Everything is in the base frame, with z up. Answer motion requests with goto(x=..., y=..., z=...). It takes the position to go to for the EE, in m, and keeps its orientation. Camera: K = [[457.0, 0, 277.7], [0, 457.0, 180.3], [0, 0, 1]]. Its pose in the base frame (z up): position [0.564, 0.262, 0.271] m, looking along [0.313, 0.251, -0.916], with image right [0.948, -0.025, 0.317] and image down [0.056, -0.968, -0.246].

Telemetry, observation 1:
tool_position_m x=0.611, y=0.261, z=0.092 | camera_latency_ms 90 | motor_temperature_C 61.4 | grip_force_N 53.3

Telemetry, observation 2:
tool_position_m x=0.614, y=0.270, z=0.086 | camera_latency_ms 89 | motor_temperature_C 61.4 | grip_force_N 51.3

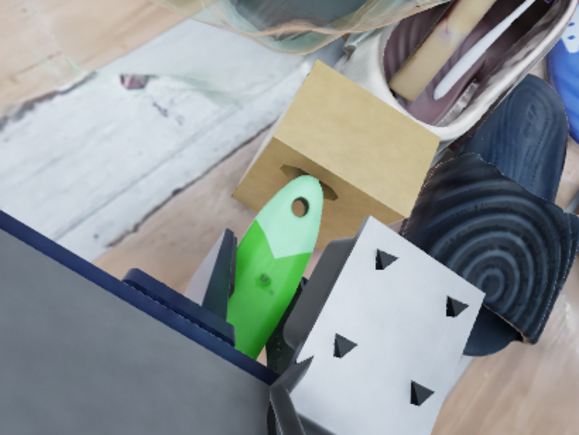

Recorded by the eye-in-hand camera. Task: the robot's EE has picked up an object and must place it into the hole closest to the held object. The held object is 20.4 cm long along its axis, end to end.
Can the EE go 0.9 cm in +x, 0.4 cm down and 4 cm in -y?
goto(x=0.623, y=0.230, z=0.082)
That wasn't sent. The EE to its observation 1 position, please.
goto(x=0.611, y=0.261, z=0.092)
